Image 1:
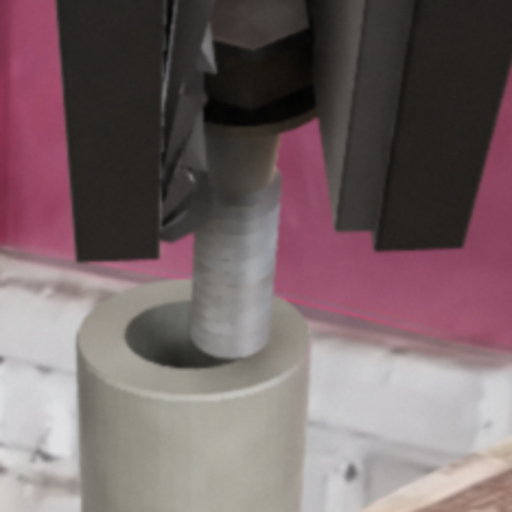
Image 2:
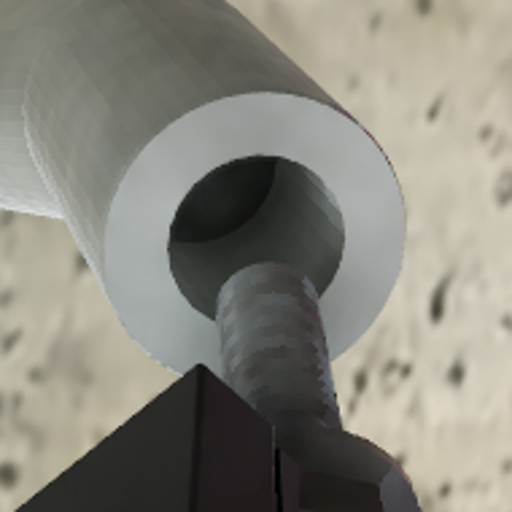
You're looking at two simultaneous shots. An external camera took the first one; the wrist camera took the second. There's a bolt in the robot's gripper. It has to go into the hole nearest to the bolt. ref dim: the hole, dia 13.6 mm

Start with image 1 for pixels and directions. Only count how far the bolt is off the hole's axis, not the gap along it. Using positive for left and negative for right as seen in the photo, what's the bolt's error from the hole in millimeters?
-4 mm
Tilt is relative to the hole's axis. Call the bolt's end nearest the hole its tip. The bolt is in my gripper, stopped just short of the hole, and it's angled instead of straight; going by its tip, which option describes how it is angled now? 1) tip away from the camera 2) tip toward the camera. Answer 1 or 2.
1
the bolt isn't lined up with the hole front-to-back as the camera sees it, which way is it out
forward, toward the camera
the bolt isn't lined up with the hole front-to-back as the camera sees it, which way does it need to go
back, away from the camera
